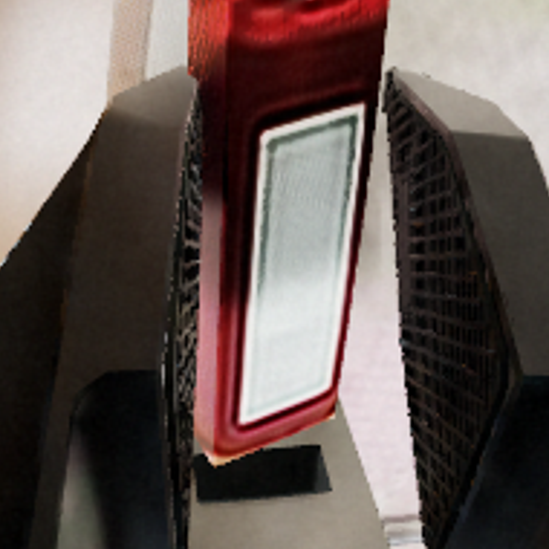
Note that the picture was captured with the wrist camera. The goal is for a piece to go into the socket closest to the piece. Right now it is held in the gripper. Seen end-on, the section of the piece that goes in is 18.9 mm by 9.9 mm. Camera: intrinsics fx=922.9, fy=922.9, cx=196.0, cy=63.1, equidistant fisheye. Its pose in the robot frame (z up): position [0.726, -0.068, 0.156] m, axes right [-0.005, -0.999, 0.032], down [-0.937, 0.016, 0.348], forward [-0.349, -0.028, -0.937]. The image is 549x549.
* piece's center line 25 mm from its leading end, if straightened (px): (266,276)
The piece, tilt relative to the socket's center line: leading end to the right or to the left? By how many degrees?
left, 1 degree
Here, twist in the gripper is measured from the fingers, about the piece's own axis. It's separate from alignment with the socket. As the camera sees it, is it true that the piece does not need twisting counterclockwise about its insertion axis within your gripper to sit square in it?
Yes
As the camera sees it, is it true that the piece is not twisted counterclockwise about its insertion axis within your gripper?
No
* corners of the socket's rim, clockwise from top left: (191,454), (319,443), (333,491), (197,504)
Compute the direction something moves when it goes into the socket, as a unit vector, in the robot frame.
[-1.00, 0.00, 0.00]
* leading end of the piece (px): (260,423)
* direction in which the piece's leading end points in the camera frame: [0.00, 0.90, 0.44]
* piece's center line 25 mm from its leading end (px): (268,288)
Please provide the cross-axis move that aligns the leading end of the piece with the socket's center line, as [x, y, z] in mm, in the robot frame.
[0.0, -0.6, -0.5]
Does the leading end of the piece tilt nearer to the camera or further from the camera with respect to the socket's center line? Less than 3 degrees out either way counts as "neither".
further
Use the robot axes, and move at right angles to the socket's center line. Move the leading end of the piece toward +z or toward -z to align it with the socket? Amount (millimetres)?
-z, 0.5 mm
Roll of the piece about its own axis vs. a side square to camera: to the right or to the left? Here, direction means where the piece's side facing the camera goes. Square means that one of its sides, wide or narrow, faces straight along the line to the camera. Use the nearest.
right
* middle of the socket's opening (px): (261,473)
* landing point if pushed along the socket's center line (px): (257,476)
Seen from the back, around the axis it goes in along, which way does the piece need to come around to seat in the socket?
Clockwise
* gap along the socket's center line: 10.8 mm
